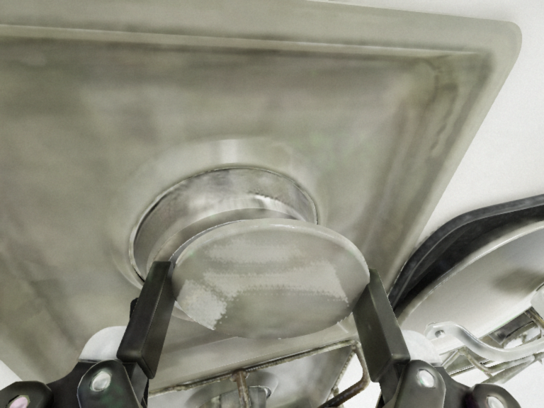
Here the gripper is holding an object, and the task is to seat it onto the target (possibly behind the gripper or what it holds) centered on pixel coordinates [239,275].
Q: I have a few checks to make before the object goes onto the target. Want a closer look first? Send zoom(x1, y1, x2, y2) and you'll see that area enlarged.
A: zoom(90, 108, 390, 408)
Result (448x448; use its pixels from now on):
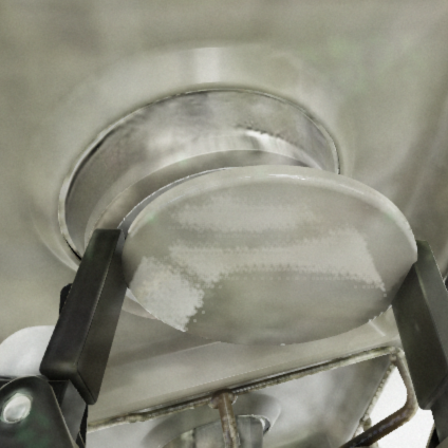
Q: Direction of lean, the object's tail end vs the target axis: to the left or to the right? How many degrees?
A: 15° left
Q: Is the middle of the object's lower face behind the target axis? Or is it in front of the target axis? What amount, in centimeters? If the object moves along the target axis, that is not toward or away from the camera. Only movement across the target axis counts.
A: 0.48 cm in front
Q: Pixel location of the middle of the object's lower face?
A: (269, 266)
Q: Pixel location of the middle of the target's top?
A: (222, 249)
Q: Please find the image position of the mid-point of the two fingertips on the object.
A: (263, 225)
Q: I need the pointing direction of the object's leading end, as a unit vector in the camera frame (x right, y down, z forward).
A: [-0.02, -0.65, 0.76]
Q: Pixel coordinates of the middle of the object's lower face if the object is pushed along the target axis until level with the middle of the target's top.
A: (256, 228)
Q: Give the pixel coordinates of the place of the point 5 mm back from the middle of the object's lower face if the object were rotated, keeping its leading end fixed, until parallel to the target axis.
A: (274, 281)
